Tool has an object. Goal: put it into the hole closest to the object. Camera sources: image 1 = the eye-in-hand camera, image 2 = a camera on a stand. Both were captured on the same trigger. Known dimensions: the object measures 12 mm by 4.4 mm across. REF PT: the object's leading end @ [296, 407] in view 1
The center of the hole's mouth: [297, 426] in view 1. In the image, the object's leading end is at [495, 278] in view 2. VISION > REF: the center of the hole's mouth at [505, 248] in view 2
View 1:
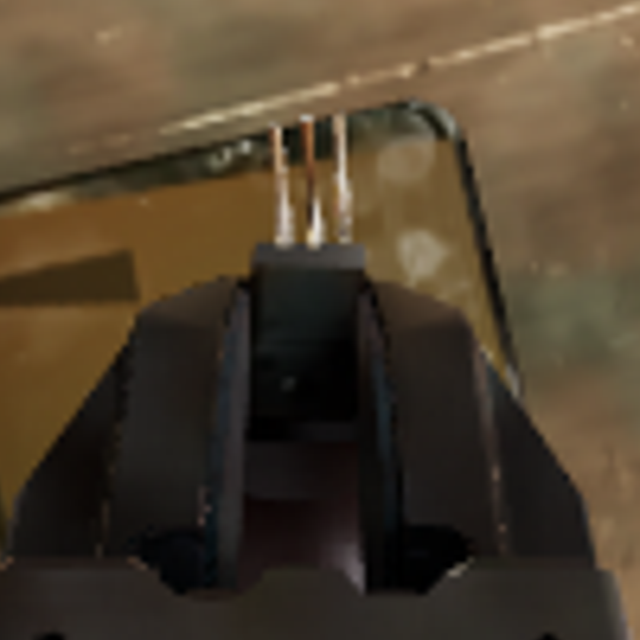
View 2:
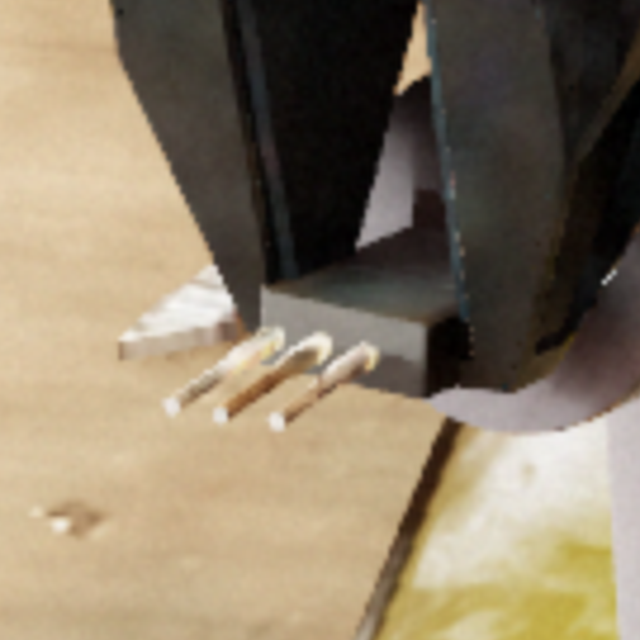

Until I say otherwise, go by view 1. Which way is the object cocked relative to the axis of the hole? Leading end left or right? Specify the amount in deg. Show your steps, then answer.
Leading end at [296, 407]
30 mm back along its center line: [306, 131]
If it were straight, that would be at [298, 139]
The difference has a component of 8.4 px right
At about 10.77 px/mm, that's 8.4 / 10.77 = 0.8 mm
Its rear end leans asin(0.8 / 30) = 2° that way, so its leading end points left
Answer: 2° left
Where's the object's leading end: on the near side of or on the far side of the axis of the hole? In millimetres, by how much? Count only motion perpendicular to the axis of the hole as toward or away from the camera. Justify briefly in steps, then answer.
View 1: leading end at [296, 407], hole at [297, 426]
View 2: leading end at [495, 278], hole at [505, 248]
Let g be the gap along the axis, d the offset away from view 1's camera, and s the offset to the right in view 1
s ≈ -0.1 mm
In view 1 it looks 1.9 mm out along the axis: 0.8 g + 0.6 d = 1.9
In view 2 it looks 1.5 mm across the axis (down is positive): 0.87 d - 0.5 s = 1.5
Solving: g = 1.1 mm, d = 1.7 mm
Answer: 1.7 mm to the far side
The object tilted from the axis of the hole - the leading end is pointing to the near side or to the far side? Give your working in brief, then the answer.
If it were straight, the object would be seen about 54° from end-on
It's seen about 57° from end-on
Its rear end leans 57 - 54 = 3° to the far side, so its leading end points to the near side
Answer: Near side
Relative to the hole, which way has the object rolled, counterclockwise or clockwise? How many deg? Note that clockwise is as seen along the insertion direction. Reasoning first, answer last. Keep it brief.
Across its leading end, its midline runs from [237, 405] to [355, 408]
Matched to the hole, that would run from [237, 405] to [355, 408]
So it's rolled about 0°
Answer: 0°
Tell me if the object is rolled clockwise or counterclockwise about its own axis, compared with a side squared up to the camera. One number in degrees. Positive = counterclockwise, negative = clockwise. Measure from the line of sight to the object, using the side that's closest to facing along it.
+1
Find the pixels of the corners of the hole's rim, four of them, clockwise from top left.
[234, 410], [361, 411], [362, 442], [231, 442]
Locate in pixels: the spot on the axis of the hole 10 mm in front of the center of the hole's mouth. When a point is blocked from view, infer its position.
[298, 341]
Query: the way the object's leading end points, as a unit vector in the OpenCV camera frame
[-0.05, 0.93, 0.35]
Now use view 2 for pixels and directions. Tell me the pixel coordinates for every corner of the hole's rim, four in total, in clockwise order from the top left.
[414, 187], [605, 228], [596, 310], [406, 269]
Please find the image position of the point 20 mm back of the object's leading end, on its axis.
[325, 359]
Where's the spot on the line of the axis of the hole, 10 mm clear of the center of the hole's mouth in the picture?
[428, 279]
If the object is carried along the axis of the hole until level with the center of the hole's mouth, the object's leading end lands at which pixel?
[504, 275]
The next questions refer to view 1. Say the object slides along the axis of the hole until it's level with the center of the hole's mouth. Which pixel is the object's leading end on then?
[296, 416]
